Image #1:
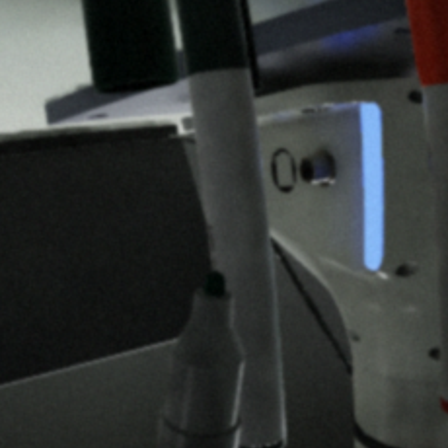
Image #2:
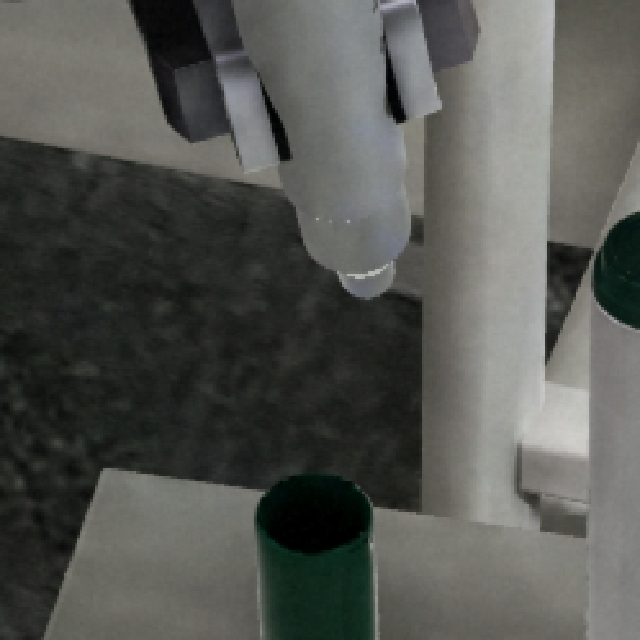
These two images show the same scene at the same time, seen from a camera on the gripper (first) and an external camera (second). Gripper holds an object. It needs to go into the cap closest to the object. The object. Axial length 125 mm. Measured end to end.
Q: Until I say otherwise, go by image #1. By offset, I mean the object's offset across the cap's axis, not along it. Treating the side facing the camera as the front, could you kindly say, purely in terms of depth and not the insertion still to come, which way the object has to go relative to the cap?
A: Toward the back
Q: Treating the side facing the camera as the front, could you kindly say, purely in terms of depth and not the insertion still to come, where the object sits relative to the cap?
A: In front of it
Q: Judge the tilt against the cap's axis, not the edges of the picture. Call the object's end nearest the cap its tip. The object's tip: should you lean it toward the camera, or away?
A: away
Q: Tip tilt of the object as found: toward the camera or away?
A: As found, the tip is tilted 11° toward the camera.
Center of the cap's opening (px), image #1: [137, 85]
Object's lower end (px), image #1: [216, 272]
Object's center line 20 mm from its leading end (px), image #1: [206, 371]
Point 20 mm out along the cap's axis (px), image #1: [153, 193]
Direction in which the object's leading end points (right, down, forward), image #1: [0.02, -0.91, -0.41]
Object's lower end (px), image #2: [371, 292]
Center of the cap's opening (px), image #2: [313, 514]
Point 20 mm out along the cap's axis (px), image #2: [312, 409]
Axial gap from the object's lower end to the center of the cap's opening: 35.6 mm
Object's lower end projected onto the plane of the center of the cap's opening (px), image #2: [372, 481]
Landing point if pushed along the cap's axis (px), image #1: [189, 76]
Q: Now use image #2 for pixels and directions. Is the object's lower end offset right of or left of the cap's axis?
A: Right
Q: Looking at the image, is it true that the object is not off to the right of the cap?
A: No
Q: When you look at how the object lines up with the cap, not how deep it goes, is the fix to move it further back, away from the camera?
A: No
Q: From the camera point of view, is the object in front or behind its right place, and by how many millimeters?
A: Behind, 6.0 mm
